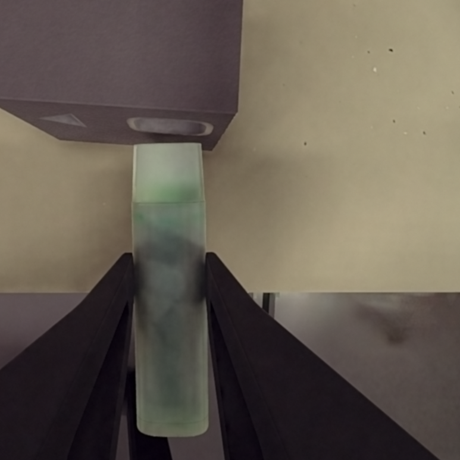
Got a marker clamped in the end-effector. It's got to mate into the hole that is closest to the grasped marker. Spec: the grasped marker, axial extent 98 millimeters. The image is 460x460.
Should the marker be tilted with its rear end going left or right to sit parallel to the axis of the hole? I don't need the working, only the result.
left

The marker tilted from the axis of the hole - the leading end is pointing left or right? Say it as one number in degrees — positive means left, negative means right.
+6

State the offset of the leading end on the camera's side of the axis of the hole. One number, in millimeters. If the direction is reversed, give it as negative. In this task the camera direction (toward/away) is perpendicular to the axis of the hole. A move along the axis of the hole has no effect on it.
+2.2

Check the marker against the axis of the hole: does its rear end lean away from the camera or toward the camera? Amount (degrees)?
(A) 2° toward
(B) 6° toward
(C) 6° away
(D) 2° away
C
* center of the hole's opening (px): (170, 127)
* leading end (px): (167, 145)
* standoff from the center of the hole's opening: 7.3 mm
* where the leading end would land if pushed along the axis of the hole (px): (169, 125)
